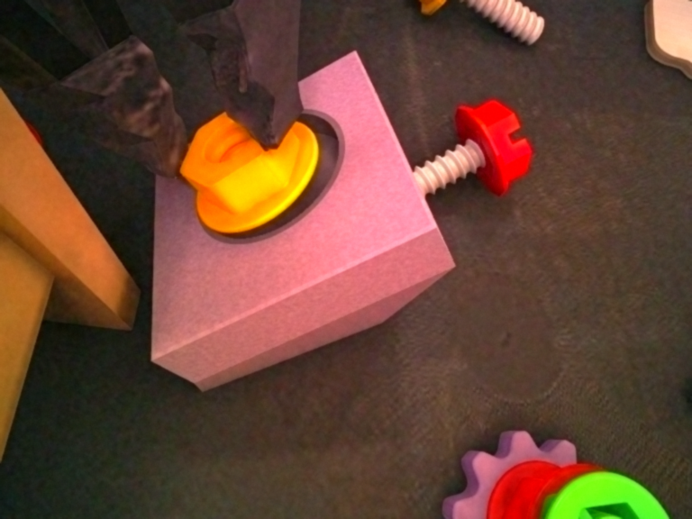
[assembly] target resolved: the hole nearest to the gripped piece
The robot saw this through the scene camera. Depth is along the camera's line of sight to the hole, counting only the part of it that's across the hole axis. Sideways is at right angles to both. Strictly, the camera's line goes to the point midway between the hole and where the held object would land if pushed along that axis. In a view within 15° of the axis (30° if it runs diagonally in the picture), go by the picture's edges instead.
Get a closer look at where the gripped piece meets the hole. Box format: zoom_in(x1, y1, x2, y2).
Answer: zoom_in(120, 50, 400, 330)
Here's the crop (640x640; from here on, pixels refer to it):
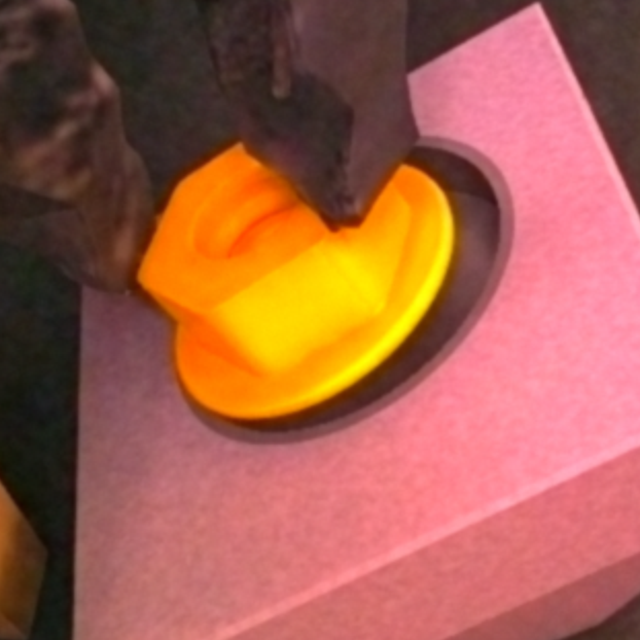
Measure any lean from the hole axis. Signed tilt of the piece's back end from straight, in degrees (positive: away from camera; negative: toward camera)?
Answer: +2°
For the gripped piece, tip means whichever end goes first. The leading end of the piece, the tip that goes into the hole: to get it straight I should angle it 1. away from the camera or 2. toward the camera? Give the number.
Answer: 1
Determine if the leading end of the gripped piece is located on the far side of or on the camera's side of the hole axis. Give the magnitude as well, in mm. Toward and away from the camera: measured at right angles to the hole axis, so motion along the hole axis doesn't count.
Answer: 3 mm to the camera's side
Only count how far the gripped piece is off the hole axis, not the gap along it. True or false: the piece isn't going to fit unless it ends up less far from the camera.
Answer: False
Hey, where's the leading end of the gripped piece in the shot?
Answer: (315, 290)
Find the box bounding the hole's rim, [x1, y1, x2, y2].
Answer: [187, 147, 500, 431]
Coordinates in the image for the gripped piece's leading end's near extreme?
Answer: (380, 369)
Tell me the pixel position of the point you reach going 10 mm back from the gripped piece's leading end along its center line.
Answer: (261, 227)
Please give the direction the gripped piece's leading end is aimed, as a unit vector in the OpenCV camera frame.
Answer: [0.42, 0.52, 0.74]
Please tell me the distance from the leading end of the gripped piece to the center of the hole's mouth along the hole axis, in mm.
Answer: 3
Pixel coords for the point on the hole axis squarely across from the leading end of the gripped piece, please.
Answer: (321, 261)
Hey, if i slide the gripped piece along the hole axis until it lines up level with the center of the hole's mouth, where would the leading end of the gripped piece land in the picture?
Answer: (331, 309)
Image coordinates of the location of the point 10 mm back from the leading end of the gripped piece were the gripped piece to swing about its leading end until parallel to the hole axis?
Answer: (262, 228)
